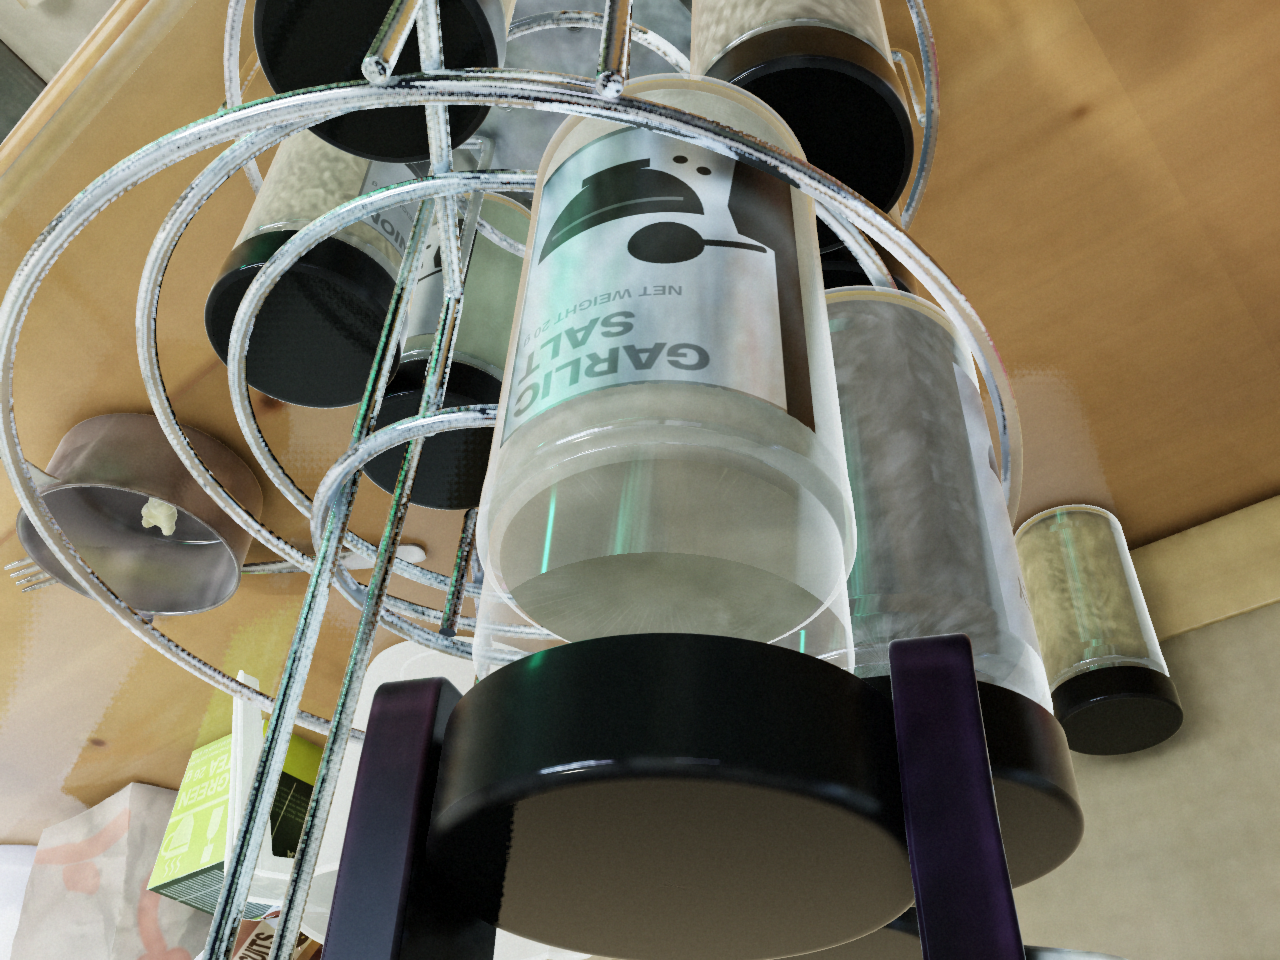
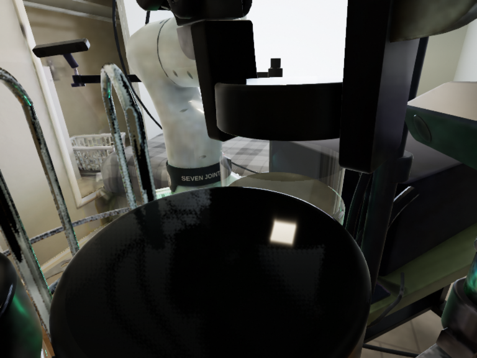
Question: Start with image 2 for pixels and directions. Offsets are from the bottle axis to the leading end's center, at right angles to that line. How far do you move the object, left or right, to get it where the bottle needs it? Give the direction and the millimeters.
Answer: 2.8 mm left
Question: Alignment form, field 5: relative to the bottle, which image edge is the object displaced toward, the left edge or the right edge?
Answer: Right edge
